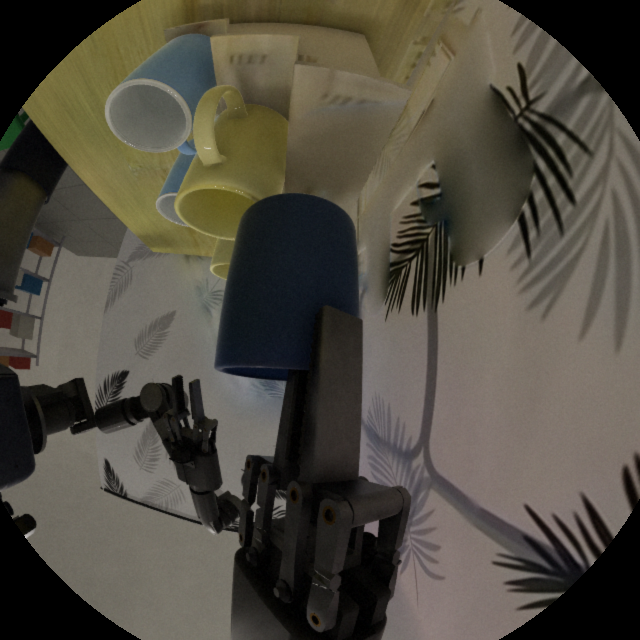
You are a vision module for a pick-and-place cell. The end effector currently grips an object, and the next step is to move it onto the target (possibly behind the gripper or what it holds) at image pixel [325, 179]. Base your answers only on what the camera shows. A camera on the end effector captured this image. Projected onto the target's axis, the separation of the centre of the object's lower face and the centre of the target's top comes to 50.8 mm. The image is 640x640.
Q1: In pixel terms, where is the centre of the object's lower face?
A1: [297, 232]
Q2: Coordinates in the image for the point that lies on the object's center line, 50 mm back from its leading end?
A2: [291, 298]
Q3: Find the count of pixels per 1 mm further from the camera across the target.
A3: 0.8
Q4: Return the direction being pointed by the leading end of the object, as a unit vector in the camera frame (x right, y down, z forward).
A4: [0.03, -0.95, 0.31]
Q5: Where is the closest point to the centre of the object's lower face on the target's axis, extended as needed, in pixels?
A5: [317, 234]
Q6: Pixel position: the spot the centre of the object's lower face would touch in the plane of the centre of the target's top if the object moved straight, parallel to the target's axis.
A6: [306, 177]
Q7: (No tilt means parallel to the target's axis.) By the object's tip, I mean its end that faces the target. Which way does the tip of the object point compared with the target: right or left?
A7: Left
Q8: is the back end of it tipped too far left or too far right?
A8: right
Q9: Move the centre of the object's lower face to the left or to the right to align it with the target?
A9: right
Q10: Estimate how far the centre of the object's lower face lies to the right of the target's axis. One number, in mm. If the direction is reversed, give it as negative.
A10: -14.3
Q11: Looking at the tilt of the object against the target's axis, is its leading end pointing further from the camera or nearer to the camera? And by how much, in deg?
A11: further, 9°
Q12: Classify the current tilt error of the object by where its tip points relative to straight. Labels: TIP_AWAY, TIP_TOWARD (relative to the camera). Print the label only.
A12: TIP_AWAY
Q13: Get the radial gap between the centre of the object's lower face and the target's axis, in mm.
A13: 14.3 mm
